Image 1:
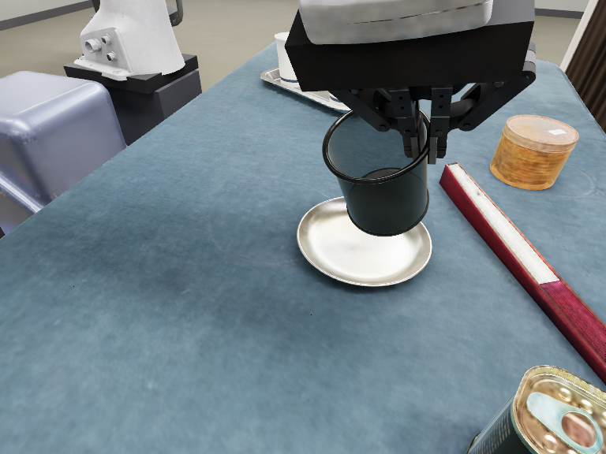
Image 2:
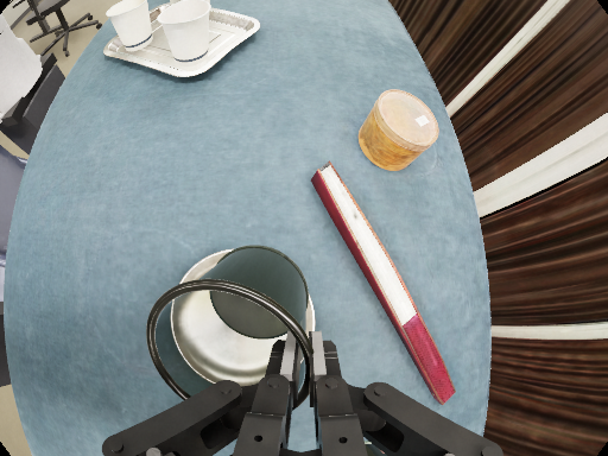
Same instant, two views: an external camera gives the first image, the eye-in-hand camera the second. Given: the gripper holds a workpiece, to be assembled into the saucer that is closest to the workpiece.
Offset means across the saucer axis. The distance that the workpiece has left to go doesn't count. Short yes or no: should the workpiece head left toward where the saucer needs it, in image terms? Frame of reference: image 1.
Yes
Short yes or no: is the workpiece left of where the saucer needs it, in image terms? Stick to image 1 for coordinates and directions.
No
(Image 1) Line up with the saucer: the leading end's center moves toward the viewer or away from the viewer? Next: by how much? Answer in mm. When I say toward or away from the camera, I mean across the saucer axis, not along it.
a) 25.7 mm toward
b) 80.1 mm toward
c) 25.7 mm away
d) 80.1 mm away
a
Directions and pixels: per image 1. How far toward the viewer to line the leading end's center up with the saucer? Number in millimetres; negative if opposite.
+25.7
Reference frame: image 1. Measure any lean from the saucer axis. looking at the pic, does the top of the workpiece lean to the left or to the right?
left
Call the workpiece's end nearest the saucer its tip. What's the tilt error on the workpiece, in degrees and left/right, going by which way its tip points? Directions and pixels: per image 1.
13.4° right
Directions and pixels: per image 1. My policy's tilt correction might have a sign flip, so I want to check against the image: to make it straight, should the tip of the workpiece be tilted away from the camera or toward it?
The tip should be tilted toward the camera.
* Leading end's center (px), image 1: (386, 201)
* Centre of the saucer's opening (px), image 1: (363, 234)
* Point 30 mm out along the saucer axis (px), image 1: (366, 212)
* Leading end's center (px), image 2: (257, 294)
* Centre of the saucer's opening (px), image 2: (241, 322)
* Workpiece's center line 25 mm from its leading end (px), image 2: (250, 306)
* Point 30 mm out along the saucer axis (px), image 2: (238, 325)
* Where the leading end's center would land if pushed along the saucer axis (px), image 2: (257, 294)
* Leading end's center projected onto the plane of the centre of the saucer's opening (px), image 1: (382, 222)
